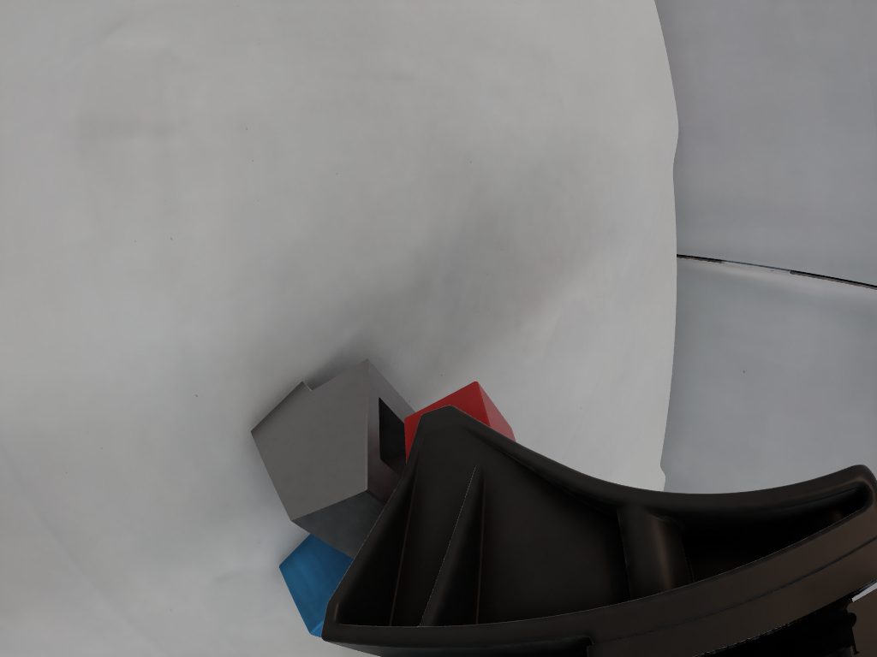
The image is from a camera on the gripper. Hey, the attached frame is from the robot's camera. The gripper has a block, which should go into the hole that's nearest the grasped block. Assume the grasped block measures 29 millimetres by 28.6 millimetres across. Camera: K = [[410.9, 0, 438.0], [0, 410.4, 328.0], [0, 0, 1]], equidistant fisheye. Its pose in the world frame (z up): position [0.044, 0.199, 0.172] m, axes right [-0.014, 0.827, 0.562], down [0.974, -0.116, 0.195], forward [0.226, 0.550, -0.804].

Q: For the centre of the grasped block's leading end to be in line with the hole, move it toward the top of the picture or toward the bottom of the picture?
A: up
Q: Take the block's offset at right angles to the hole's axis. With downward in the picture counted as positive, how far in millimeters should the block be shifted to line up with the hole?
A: -10.0 mm
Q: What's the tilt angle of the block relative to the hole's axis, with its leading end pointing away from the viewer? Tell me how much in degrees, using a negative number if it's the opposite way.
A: 1
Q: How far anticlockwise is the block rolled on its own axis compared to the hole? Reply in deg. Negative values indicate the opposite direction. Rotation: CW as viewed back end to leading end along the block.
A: -2
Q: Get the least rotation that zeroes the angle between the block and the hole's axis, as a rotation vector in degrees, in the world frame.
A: [-1, 0, -1]
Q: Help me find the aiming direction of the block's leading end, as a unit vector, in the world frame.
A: [0.54, -0.65, -0.53]
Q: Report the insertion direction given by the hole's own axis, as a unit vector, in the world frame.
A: [0.53, -0.67, -0.52]
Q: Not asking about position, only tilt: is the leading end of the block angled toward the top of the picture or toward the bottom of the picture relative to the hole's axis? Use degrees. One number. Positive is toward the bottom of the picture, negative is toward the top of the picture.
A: 0
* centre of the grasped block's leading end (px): (427, 469)
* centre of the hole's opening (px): (403, 449)
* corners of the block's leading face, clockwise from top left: (403, 417), (444, 460), (453, 520), (406, 480)
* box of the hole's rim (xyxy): [378, 396, 430, 502]
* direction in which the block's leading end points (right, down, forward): [-0.85, 0.50, 0.19]
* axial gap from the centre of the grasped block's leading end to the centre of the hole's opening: 4.4 mm
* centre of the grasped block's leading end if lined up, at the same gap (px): (414, 444)
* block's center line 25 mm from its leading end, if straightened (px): (491, 438)
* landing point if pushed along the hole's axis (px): (417, 474)
